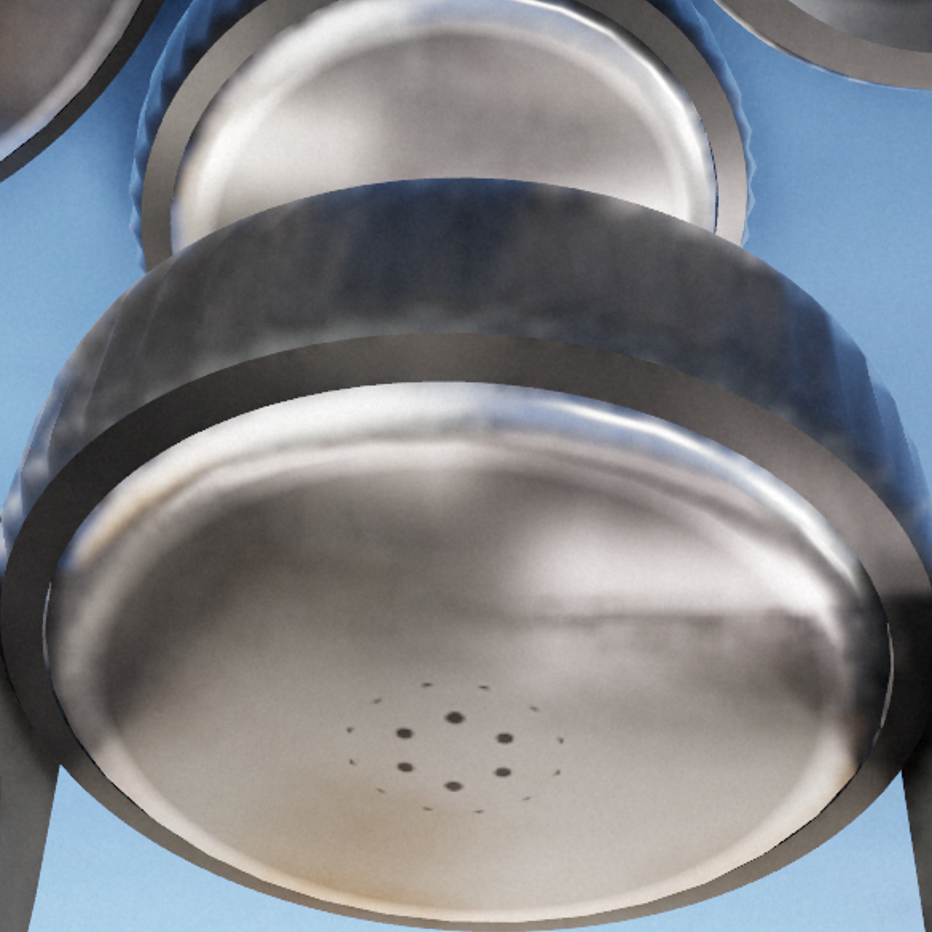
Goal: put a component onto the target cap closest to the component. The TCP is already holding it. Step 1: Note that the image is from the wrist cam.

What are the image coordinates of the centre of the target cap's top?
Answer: [447, 263]
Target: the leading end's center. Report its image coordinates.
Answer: [462, 544]
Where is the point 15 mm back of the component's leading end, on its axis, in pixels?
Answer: [455, 732]
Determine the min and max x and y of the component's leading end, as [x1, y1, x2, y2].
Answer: [37, 168, 912, 790]
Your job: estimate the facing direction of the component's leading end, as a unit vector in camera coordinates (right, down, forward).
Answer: [0.08, -0.63, 0.77]
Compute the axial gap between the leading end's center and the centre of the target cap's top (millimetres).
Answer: 35.0 mm
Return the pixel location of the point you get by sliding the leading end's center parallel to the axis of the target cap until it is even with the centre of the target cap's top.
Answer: [429, 260]
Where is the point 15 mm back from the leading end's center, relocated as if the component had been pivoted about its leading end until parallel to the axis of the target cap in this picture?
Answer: [484, 730]
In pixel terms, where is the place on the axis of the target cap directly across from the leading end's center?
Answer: [486, 548]
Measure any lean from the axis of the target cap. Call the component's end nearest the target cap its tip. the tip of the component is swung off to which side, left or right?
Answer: right
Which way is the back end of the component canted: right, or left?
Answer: It's canted left.
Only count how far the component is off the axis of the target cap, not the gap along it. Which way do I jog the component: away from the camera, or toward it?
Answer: away
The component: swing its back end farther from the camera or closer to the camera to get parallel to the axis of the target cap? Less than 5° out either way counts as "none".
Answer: none
